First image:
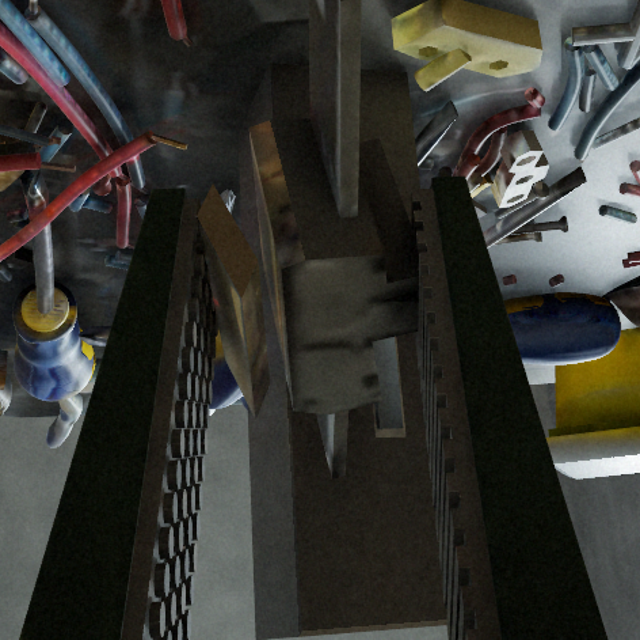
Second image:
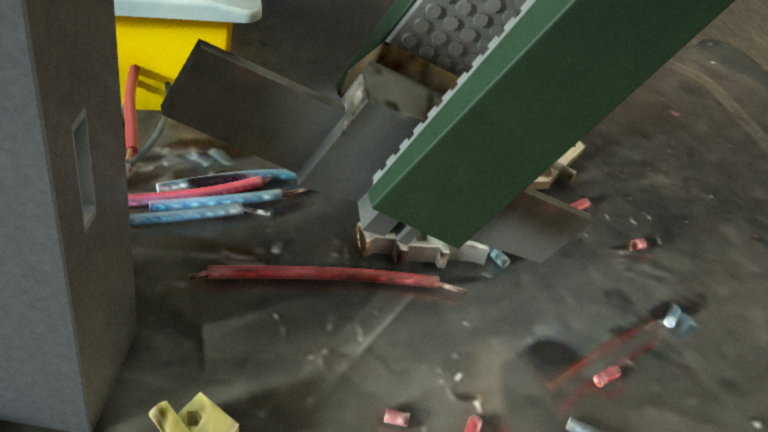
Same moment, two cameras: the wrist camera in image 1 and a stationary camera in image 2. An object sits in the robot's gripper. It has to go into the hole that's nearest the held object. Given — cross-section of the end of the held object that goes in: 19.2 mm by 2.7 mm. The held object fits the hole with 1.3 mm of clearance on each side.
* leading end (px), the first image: x=327, y=431
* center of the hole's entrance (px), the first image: x=384, y=371
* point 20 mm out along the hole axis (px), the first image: x=418, y=345
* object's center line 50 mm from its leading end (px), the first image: x=323, y=238
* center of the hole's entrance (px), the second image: x=85, y=172
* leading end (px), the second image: x=178, y=77
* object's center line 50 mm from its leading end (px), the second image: x=399, y=167
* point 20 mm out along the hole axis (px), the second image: x=194, y=193
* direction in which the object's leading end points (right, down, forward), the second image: [-0.83, -0.31, -0.46]
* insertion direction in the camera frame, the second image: [-0.98, -0.18, -0.04]
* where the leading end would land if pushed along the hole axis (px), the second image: x=111, y=64
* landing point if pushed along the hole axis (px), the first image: x=309, y=443
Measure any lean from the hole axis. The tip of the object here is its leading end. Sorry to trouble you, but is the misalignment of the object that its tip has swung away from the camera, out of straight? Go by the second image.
No
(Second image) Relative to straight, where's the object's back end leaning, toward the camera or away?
It's leaning away from the camera.
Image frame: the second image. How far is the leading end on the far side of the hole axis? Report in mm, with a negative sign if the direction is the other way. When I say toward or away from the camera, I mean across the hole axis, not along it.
4.5
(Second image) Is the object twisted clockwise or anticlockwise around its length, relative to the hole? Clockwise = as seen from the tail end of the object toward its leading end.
anticlockwise
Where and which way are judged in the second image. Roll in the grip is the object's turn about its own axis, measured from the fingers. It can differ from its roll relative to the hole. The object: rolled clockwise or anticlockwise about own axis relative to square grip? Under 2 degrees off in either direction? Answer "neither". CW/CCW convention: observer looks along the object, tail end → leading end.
anticlockwise
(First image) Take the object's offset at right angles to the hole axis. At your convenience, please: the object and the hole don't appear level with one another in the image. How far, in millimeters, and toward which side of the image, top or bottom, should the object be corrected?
Toward the top, 14.4 mm
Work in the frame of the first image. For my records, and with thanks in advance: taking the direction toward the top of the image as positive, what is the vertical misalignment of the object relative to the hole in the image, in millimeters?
-14.4 mm
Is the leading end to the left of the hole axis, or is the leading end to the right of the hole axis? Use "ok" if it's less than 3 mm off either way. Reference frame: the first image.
left
